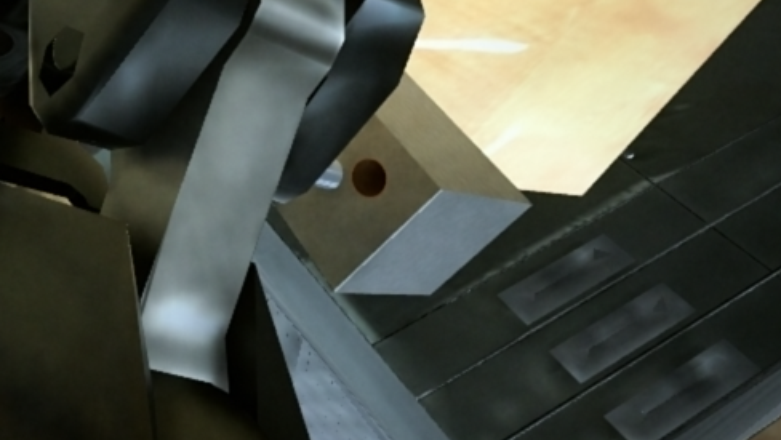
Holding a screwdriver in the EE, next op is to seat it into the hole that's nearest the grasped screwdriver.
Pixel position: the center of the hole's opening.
[368, 177]
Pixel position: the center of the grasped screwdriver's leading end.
[331, 174]
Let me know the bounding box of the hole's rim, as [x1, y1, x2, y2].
[351, 159, 386, 196]
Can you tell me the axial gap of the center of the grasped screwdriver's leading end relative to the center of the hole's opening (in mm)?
21
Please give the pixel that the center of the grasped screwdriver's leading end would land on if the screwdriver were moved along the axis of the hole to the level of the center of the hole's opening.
[375, 181]
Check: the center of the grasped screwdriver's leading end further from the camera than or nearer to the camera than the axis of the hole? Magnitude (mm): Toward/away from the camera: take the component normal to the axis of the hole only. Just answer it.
2 mm nearer
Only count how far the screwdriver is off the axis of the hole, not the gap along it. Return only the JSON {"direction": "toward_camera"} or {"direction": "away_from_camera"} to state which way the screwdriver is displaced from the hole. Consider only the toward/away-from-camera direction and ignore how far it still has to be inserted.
{"direction": "toward_camera"}
